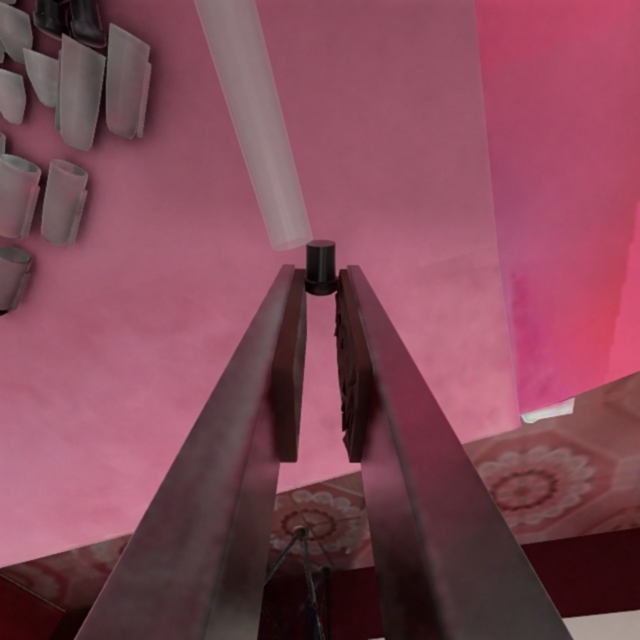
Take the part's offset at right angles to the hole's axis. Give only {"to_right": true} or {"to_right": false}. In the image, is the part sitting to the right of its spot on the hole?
{"to_right": true}

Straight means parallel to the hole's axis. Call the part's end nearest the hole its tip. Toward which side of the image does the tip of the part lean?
Right
